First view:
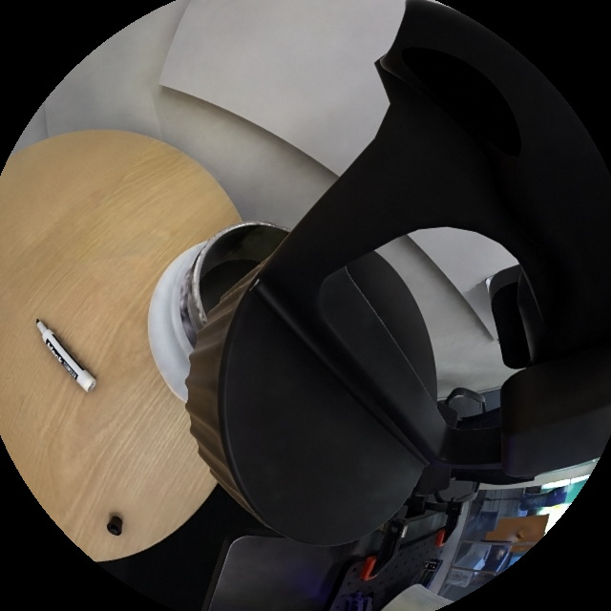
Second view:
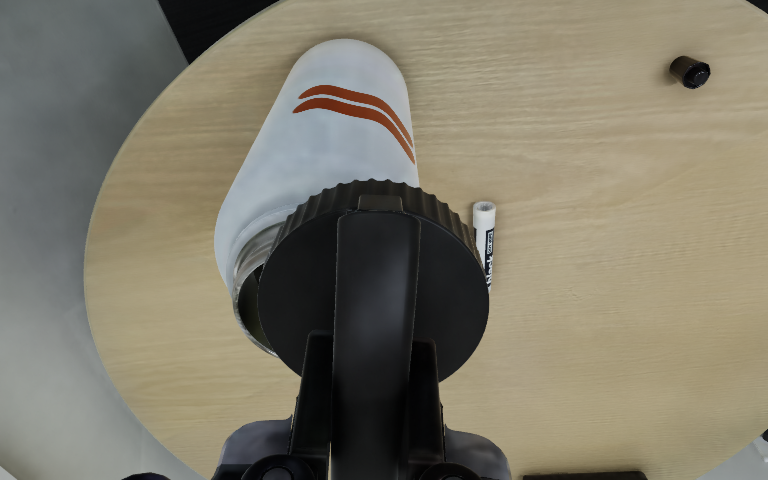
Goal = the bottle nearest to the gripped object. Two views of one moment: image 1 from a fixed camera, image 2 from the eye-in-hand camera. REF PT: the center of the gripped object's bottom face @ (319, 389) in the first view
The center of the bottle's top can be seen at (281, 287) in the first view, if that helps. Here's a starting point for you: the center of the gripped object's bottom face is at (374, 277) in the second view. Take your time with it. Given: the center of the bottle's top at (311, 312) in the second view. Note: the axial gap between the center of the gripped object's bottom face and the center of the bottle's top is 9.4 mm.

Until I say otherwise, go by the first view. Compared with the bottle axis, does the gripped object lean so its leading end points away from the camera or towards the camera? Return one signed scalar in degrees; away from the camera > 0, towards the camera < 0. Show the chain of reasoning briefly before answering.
Leading end at (319, 389)
30 mm back along its center line: (429, 383)
If it were straight, that would be at (420, 373)
The difference has a component of 7.5 px away from the camera
At about 3.54 px/mm, that's 7.5 / 3.54 = 2.1 mm
Its tail end leans asin(2.1 / 30) = 4° that way, so its leading end points towards the camera
Final answer: -4
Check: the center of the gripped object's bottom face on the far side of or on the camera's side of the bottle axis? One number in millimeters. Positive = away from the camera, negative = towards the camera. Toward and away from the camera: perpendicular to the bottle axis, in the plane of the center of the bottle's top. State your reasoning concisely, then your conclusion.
The first view: leading end at (319, 389), bottle at (281, 287)
The second view: leading end at (374, 277), bottle at (311, 312)
Let g be the gap along the axis, d the offset away from the first view's camera, and s the offset downward in the first view
s ≈ 32.1 mm
In the first view it looks -11.2 mm out along the axis: 0.61 g + 0.74 d - 0.27 s = -11.2
In the second view it looks -14.5 mm out along the axis: 0.68 g - 0.18 d - 0.71 s = -14.5
Solving: g = 9.3 mm, d = -11.1 mm
Final answer: -11.1
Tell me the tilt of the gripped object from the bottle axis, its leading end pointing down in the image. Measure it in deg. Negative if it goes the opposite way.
-7
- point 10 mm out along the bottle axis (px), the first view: (296, 273)
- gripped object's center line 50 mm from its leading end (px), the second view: (369, 383)
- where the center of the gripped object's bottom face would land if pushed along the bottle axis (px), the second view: (375, 260)
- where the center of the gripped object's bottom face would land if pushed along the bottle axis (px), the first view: (301, 391)
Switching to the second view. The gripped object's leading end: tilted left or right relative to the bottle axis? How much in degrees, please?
right, 2 degrees
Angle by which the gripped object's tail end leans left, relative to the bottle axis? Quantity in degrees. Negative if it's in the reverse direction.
2
